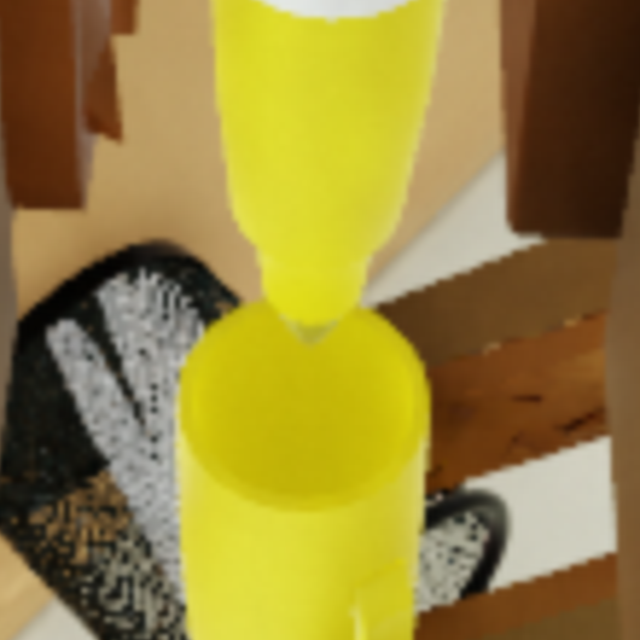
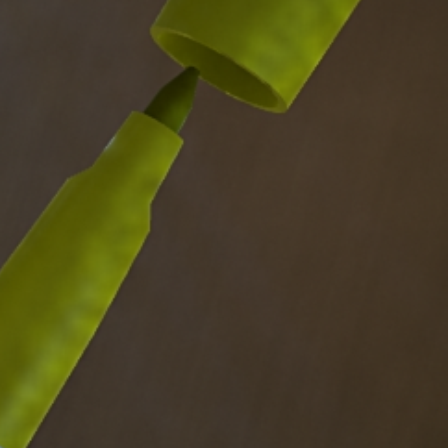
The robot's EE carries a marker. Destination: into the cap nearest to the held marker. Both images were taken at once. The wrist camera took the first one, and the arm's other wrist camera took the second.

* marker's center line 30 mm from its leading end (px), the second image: (8, 362)
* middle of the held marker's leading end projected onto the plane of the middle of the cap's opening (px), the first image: (310, 339)
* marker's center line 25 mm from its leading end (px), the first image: (324, 63)
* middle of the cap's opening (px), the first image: (303, 400)
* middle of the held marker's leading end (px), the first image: (310, 337)
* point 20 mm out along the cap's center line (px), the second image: (89, 272)
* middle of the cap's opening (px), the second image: (217, 70)

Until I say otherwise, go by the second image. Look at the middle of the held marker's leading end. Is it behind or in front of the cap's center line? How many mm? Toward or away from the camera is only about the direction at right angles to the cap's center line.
behind, 3 mm

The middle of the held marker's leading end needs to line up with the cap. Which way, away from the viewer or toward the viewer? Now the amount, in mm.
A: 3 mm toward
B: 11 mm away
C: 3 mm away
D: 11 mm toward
A
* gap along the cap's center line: 0 mm

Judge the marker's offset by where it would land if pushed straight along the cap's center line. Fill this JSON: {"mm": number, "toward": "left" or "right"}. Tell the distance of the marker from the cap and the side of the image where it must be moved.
{"mm": 2, "toward": "right"}

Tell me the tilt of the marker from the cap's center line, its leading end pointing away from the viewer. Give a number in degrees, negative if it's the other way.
2

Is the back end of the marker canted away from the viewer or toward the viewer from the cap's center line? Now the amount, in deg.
toward, 2 degrees
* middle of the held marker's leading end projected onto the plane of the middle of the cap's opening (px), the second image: (196, 67)
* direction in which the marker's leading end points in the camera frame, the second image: [0.54, -0.84, 0.02]
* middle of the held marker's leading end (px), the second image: (194, 68)

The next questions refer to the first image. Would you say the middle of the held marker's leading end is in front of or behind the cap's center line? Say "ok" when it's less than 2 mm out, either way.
behind

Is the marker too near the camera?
No
